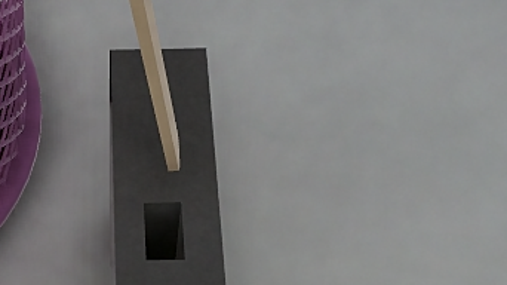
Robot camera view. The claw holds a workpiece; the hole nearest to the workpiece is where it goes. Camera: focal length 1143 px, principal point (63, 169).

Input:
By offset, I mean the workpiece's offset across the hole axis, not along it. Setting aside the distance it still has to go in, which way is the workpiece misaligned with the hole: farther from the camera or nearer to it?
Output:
Farther
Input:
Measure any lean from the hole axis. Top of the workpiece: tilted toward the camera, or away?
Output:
Toward
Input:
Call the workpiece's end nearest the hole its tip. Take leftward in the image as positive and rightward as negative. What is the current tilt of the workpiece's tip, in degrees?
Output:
-7°
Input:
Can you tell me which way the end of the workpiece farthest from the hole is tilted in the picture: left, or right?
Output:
Left
